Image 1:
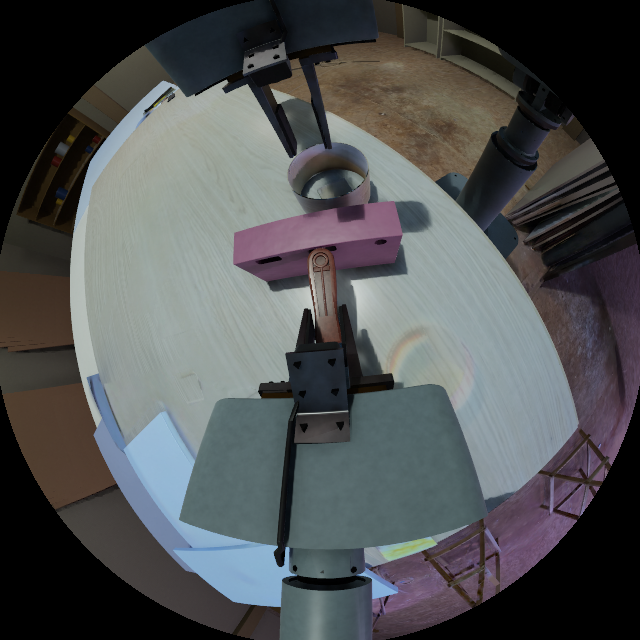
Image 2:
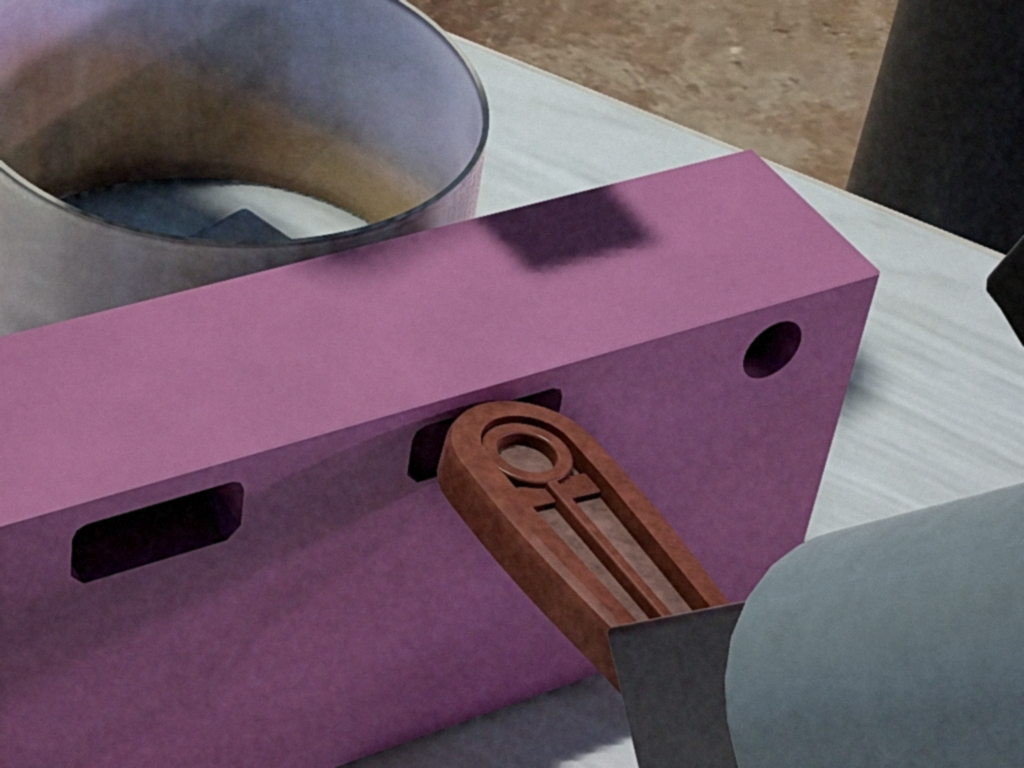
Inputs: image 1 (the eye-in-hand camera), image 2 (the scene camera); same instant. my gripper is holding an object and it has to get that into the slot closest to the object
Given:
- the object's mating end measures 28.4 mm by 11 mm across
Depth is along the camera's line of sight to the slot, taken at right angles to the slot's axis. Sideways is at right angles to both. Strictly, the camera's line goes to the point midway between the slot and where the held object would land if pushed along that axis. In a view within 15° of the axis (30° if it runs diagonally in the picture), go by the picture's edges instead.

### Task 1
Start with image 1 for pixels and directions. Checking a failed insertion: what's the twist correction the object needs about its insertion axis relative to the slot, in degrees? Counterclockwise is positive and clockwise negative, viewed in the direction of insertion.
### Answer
7°
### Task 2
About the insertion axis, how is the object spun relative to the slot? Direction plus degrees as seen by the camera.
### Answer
CW 7°
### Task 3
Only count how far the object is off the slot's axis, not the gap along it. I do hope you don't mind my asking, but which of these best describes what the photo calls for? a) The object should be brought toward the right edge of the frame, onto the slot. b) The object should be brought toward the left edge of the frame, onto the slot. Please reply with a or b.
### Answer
a
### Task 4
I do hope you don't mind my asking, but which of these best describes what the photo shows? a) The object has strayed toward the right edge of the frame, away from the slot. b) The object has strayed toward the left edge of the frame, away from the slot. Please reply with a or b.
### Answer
b
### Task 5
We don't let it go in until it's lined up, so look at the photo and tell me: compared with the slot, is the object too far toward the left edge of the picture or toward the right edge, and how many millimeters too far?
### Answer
Toward the left edge, 2.6 mm
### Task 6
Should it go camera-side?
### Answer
No.
